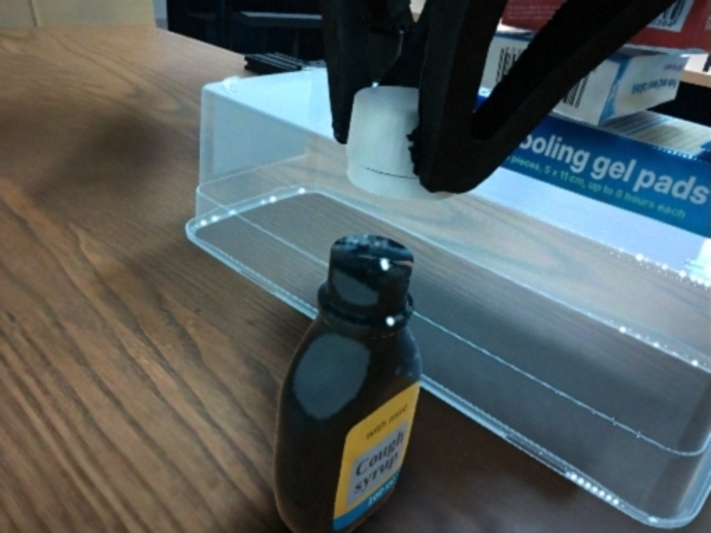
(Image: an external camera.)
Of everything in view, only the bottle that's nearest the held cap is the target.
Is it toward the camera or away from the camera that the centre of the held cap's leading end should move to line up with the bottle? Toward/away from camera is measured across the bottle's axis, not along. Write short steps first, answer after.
Leading end at (403, 181), bottle at (372, 254)
Gap along the axis ≈ 24.6 mm
Pushed straight on, it lands at (389, 263)
Its miss has a component of 6.3 px toward the camera
Scale that way ≈ 1.75 px/mm
Offset = 6.3 / 1.75 = 3.6 mm
Answer: away
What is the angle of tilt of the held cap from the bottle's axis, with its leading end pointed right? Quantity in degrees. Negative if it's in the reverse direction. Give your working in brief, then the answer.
Leading end at (403, 181)
20 mm back along its center line: (414, 102)
If it were straight, that would be at (415, 103)
The difference has a component of 1.0 px left
At about 4.17 px/mm, that's 1.0 / 4.17 = 0.2 mm
Its top leans asin(0.2 / 20) = 1° that way, so its leading end points right
Answer: 1
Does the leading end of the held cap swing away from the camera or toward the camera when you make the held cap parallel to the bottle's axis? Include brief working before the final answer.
Leading end at (403, 181)
20 mm back along its center line: (414, 102)
If it were straight, that would be at (415, 103)
The difference has a component of 1.4 px away from the camera
At about 1.05 px/mm, that's 1.4 / 1.05 = 1.3 mm
Its top leans asin(1.3 / 20) = 4° that way, so its leading end points toward the camera
Answer: away
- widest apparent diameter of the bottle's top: 84 px
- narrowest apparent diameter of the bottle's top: 41 px
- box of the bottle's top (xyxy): [330, 234, 413, 276]
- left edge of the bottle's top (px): (330, 247)
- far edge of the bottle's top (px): (375, 234)
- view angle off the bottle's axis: 61°
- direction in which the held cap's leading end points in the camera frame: [-0.10, 0.89, 0.45]
